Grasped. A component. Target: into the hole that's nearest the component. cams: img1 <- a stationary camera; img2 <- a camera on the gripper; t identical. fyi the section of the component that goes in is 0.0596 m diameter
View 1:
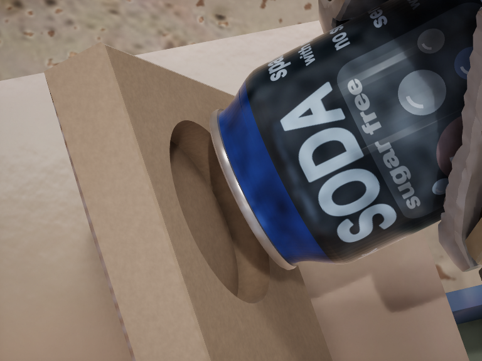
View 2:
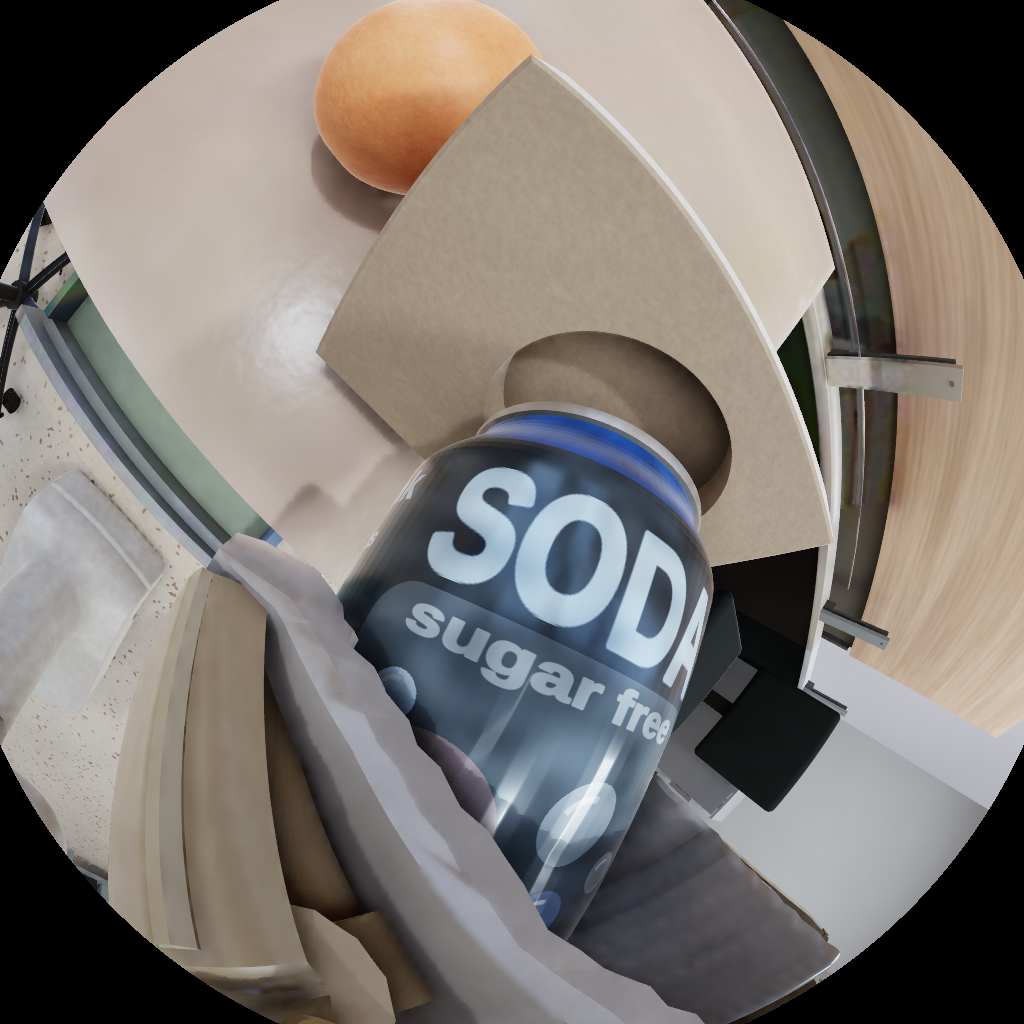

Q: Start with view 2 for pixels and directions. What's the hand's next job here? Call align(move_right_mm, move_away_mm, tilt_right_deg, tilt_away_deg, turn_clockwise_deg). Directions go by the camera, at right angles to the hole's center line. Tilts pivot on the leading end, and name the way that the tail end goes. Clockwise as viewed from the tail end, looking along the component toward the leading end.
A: align(0.3, -5.3, 1, -8, 0)
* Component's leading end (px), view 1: (250, 190)
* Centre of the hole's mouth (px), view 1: (222, 210)
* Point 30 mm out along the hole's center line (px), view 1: (309, 173)
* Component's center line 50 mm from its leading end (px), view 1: (398, 119)
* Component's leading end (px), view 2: (582, 493)
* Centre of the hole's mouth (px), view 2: (600, 452)
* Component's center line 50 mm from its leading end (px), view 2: (483, 705)
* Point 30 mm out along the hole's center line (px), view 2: (558, 555)
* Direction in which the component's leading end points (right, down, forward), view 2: [0.42, -0.79, 0.45]
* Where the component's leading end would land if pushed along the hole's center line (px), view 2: (593, 467)
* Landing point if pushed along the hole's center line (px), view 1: (225, 201)
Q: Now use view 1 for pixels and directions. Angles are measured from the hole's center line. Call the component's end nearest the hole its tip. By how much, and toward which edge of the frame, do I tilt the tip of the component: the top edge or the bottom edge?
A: 3° toward the top edge
